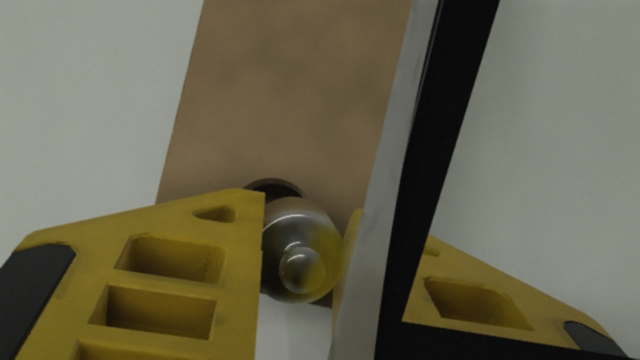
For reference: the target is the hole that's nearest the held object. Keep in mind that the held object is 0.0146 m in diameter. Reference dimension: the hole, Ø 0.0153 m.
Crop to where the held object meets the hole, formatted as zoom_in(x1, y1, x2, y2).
zoom_in(190, 100, 450, 360)
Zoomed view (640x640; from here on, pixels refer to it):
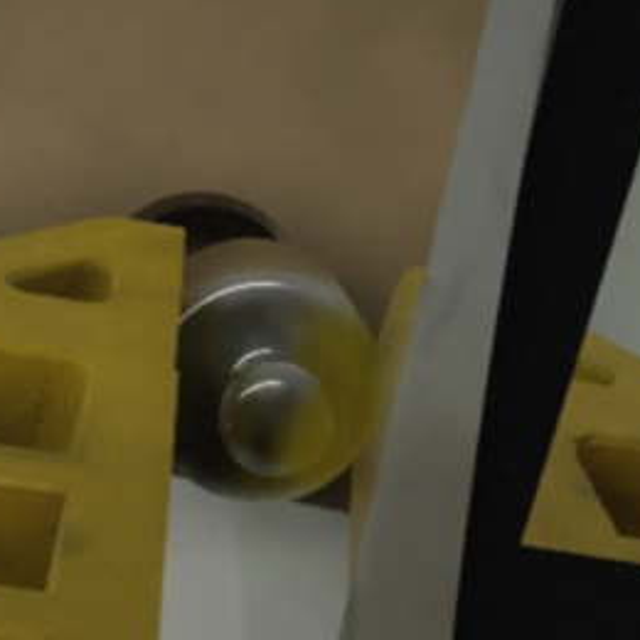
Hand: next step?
Tilt the held object's tail end 4.6° to the left and 13.3° toward the top of the picture, pivoting on its leading end. Shift the held object 3 mm to the left and 3 mm toward the top of the picture. Then guide it straight in.
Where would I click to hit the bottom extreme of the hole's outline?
(199, 409)
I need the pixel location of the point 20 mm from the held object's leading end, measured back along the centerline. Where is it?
(276, 421)
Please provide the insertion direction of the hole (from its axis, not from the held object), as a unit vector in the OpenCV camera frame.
[-0.04, 0.08, 1.00]
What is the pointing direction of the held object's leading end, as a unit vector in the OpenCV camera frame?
[-0.12, -0.15, 0.98]
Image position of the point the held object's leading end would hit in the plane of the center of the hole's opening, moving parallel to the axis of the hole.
(247, 342)
